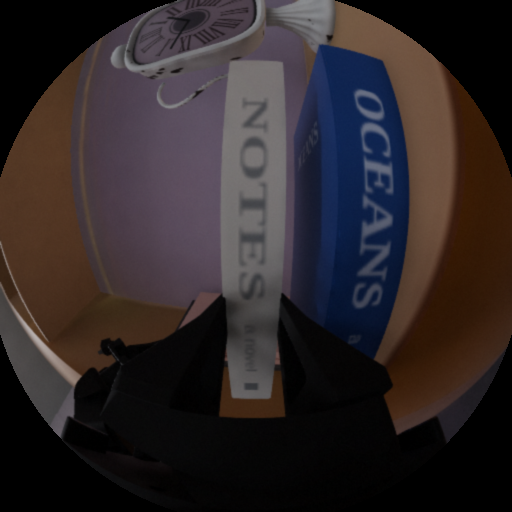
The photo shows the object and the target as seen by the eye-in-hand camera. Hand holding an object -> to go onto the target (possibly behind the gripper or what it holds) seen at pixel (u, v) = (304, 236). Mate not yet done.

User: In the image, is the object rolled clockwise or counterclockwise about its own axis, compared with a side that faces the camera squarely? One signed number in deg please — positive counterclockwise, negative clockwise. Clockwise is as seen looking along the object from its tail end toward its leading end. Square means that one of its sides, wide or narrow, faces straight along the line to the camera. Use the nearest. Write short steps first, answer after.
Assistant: Across its leading end, its midline runs from [265, 338] to [271, 119]
Square to the camera, that would run from [266, 345] to [270, 126]
So it's rolled about 7° clockwise
=> -7
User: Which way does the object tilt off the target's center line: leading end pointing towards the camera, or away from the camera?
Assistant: away
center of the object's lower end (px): [270, 236]
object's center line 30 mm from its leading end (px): [237, 235]
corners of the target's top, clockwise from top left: [319, 43], [299, 412], [288, 314], [293, 137]
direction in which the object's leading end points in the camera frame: [1.00, 0.02, 0.01]
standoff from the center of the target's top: 29.8 mm
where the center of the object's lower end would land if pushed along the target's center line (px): [301, 237]
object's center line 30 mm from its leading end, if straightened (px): [238, 235]
